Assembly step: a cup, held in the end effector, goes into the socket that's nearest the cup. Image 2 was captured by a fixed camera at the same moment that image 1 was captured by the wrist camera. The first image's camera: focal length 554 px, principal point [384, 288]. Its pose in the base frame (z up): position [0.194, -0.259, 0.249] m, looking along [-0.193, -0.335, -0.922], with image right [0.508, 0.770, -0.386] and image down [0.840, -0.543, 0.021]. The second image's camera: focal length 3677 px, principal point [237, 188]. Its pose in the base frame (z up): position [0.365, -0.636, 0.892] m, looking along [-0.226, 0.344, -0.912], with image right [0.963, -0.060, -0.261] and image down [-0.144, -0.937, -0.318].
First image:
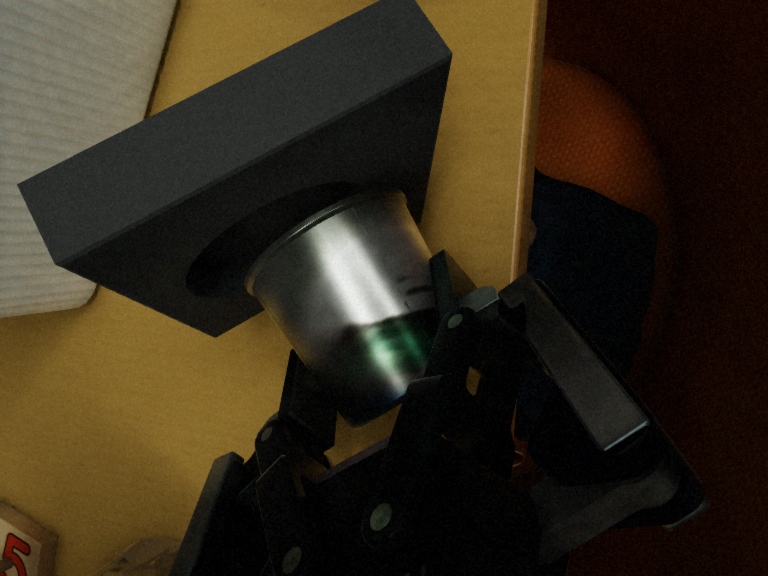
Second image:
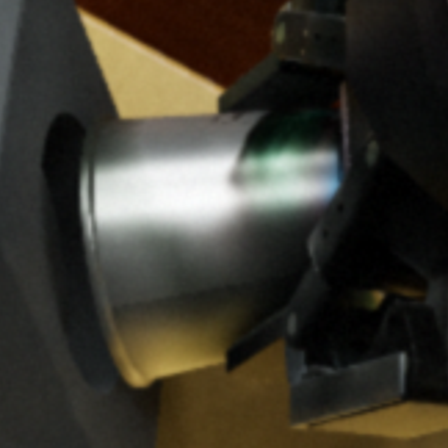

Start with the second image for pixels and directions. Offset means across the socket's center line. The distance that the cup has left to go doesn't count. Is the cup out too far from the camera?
Yes
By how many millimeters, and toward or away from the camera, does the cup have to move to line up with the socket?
21 mm toward the camera.
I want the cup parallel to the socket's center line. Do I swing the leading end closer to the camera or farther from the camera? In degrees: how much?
1.0 deg farther
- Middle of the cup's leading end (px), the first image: [327, 243]
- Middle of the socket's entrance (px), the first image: [281, 244]
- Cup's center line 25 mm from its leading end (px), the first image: [361, 299]
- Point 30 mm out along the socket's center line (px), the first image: [323, 317]
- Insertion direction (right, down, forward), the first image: [-0.51, -0.84, 0.19]
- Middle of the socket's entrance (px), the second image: [85, 252]
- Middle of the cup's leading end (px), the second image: [119, 250]
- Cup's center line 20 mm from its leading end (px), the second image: [198, 239]
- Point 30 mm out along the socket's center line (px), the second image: [204, 234]
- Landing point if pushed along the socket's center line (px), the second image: [108, 252]
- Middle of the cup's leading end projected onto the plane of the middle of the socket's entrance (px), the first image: [323, 237]
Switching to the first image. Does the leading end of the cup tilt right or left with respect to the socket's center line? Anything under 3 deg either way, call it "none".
none
